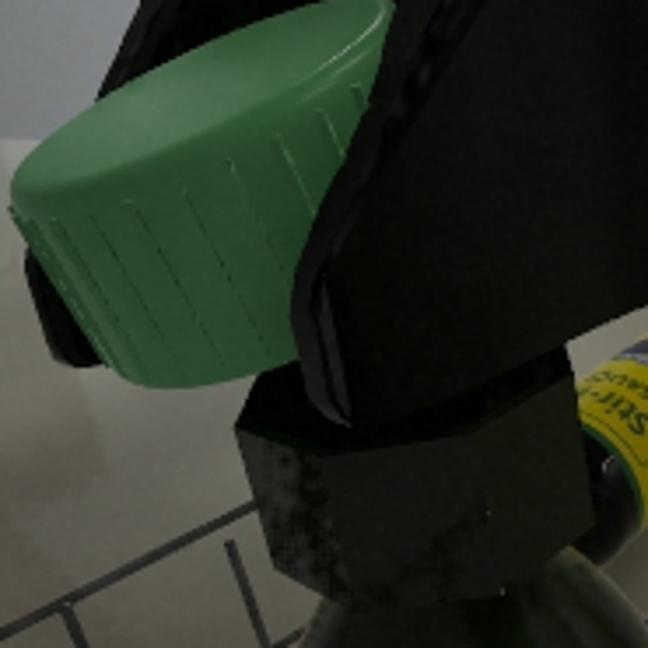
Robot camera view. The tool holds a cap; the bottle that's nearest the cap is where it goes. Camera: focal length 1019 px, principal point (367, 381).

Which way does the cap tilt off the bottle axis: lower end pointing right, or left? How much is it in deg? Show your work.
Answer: Lower end at (287, 267)
10 mm back along its center line: (239, 170)
If it were straight, that would be at (261, 159)
The difference has a component of 23.1 px left
At about 11.53 px/mm, that's 23.1 / 11.53 = 2.0 mm
Its top leans asin(2.0 / 10) = 12° that way, so its lower end points right
=> Right, 12°
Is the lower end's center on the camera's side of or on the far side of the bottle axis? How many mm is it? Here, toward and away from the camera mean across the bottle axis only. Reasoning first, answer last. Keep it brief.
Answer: Lower end at (287, 267), bottle at (400, 370)
Gap along the axis ≈ 9.8 mm
Pushed straight on, it lands at (311, 366)
Its miss has a component of 24.2 px away from the camera
Scale that way ≈ 3.97 px/mm
Offset = 24.2 / 3.97 = 6.1 mm
=> Far side, 6.1 mm
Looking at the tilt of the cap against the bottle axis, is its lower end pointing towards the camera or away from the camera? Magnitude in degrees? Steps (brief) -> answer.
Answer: If it were straight, the cap would be seen about 75° from end-on
It's seen about 68° from end-on
Its top leans 75 - 68 = 7° towards the camera, so its lower end points away from the camera
=> Away, 7°
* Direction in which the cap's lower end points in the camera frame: [0.38, 0.79, 0.49]
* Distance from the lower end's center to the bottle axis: 10.0 mm
